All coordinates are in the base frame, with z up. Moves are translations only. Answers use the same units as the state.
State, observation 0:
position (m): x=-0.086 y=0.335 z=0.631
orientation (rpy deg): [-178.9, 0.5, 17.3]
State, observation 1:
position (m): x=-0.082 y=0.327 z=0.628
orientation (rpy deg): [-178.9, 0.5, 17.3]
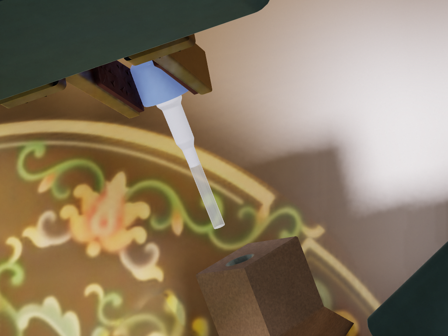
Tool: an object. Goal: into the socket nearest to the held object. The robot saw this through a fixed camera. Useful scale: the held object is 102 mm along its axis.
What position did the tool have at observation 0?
x=-0.086 y=0.335 z=0.631
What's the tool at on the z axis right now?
0.628
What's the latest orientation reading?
[-178.9, 0.5, 17.3]
